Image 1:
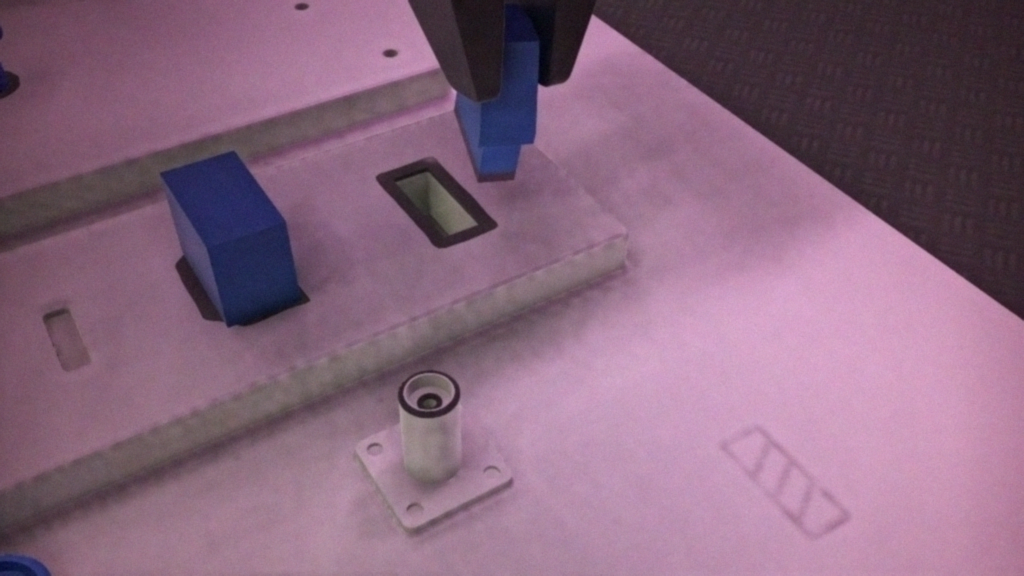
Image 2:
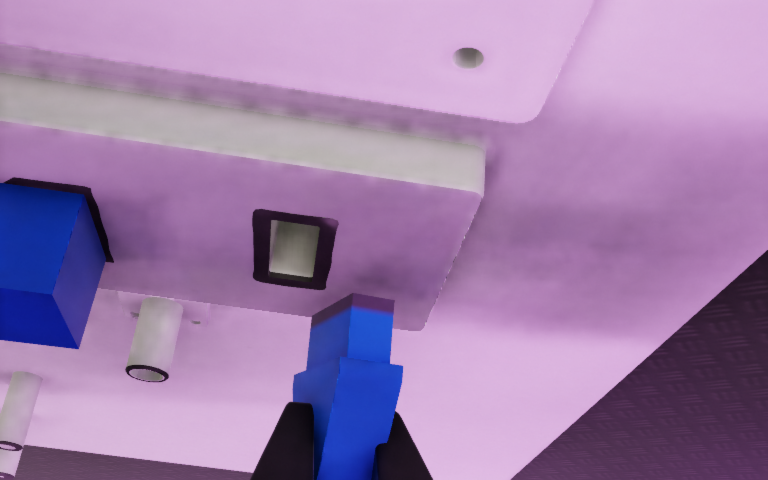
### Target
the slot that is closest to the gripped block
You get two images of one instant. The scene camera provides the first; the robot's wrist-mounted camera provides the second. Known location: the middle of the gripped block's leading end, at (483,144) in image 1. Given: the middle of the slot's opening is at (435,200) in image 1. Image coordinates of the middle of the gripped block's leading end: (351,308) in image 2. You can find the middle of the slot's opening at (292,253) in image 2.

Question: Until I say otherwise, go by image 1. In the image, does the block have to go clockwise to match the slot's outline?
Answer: No.

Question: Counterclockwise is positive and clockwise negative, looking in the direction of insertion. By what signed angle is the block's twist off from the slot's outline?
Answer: -16°

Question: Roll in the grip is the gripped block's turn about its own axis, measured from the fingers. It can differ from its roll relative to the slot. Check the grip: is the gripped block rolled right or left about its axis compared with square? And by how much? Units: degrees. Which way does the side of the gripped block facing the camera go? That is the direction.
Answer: 14° left

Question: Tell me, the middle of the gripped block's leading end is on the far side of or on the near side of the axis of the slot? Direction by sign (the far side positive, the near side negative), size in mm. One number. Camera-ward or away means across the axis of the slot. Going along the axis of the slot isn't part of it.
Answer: 5.3

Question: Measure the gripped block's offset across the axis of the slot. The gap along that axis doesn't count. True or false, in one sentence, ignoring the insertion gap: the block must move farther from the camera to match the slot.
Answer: False, it must not move farther from the camera.

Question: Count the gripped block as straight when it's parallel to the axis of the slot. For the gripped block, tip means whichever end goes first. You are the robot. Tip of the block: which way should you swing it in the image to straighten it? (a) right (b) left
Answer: a

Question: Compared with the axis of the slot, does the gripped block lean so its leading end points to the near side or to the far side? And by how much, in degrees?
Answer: 8° to the far side
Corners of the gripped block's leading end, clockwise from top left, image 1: (453,110), (488,108), (514,180), (477,183)
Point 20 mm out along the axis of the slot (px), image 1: (431,103)
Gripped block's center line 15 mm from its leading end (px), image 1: (495,77)
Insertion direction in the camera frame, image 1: [-0.02, 0.74, 0.68]
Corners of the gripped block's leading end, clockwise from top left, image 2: (311,315), (352,292), (394,300), (349,322)
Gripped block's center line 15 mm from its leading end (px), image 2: (342,407)
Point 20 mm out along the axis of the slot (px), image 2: (273,373)
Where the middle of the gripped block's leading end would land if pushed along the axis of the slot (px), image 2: (356,261)
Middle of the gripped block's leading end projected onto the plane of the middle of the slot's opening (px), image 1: (483,182)
